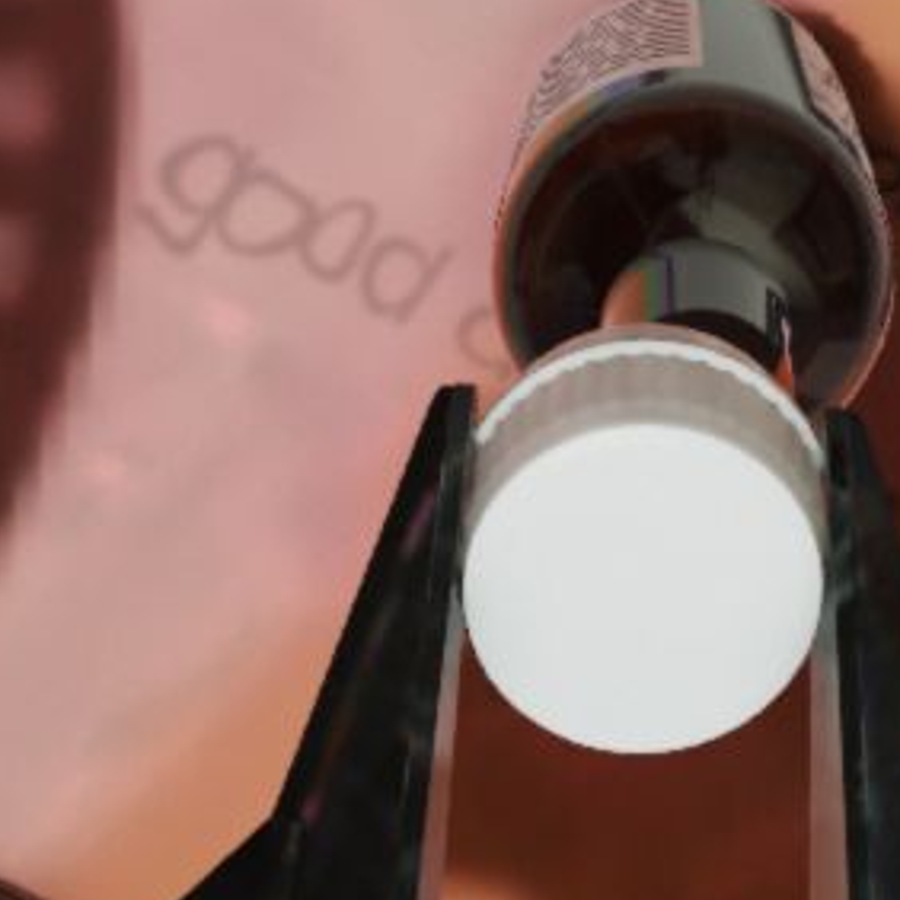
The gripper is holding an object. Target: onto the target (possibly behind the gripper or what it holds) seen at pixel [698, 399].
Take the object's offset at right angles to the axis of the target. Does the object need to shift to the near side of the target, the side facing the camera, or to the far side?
far
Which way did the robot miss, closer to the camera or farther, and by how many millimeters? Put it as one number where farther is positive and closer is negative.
-4.7 mm
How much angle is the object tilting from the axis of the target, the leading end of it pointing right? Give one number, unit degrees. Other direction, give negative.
0
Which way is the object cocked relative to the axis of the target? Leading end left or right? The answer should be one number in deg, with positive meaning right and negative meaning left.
0
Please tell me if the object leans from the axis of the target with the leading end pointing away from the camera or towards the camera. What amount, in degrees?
1° towards
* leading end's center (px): (644,479)
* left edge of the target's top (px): (601,401)
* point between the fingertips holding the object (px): (649,400)
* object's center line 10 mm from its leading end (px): (643,551)
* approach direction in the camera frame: [-0.06, -0.22, 0.97]
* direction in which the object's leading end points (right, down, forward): [-0.06, -0.23, 0.97]
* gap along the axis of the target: 25.2 mm
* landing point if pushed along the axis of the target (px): (647,341)
